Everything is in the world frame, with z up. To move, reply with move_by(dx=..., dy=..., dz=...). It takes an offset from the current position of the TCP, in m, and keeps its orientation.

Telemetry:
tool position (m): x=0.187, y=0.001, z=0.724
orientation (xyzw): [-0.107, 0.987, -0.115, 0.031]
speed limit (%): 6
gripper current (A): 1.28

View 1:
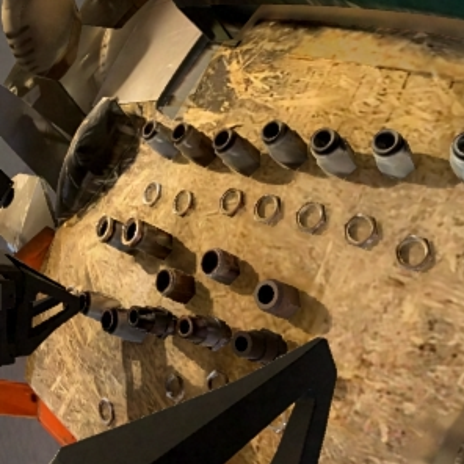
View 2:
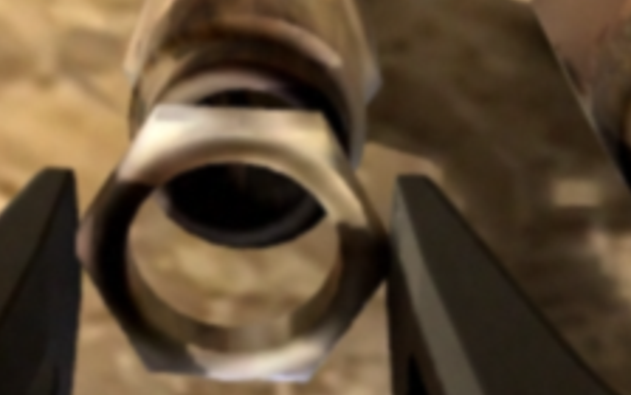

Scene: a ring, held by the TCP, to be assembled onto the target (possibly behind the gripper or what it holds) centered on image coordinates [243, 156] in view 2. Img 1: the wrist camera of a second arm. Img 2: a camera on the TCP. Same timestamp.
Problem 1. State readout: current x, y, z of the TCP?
x=0.187, y=0.001, z=0.724

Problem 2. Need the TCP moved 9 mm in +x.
move_by(dx=0.009, dy=0.000, dz=0.000)

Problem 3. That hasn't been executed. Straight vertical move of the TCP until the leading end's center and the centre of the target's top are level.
move_by(dx=0.000, dy=0.000, dz=-0.012)
